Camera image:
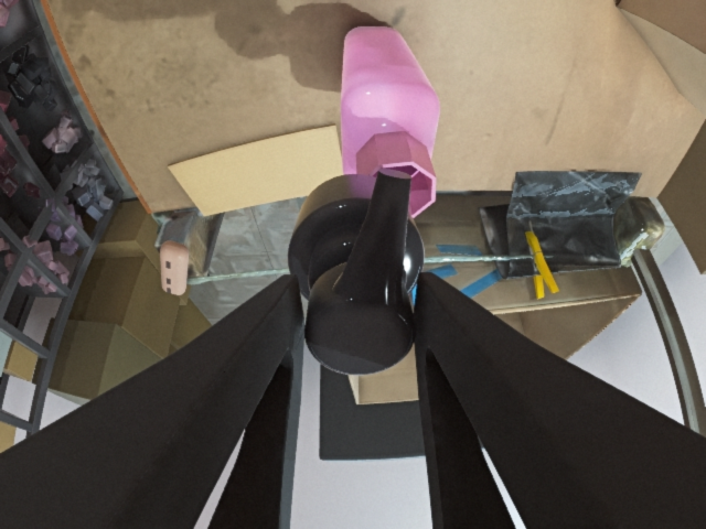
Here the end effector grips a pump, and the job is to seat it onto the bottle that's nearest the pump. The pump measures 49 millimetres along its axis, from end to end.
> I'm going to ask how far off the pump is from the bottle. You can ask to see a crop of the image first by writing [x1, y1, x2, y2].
[70, 40, 480, 450]
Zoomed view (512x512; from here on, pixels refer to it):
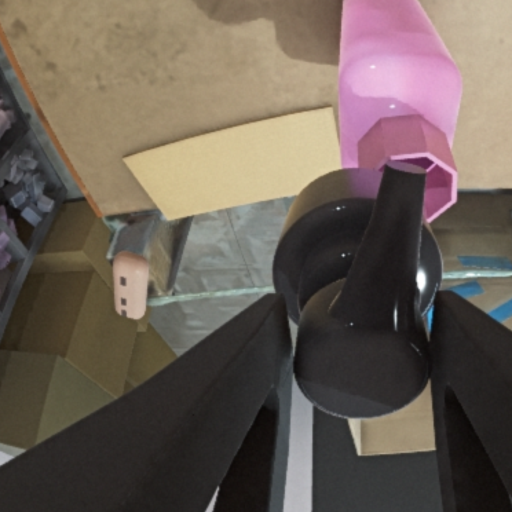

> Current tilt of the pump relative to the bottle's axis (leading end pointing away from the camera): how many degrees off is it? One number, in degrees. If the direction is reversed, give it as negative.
24

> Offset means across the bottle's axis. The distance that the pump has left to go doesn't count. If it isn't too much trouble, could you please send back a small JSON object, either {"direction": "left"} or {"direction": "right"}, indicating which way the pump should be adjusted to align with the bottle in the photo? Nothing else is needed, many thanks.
{"direction": "right"}

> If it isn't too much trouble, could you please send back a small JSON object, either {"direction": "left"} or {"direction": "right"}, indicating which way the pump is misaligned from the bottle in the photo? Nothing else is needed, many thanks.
{"direction": "left"}

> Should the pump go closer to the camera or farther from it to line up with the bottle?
Farther

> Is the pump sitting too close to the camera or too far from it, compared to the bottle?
Too close

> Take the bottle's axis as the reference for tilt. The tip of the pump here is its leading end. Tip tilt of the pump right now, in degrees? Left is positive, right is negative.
+3°
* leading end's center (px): [355, 236]
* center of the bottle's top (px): [409, 192]
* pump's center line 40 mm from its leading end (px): [361, 339]
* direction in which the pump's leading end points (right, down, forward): [-0.02, -0.51, 0.86]
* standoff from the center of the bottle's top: 19.8 mm
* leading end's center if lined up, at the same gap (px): [417, 244]
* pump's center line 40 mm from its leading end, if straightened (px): [359, 392]
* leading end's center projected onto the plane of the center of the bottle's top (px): [353, 183]
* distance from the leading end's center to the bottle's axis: 16.2 mm
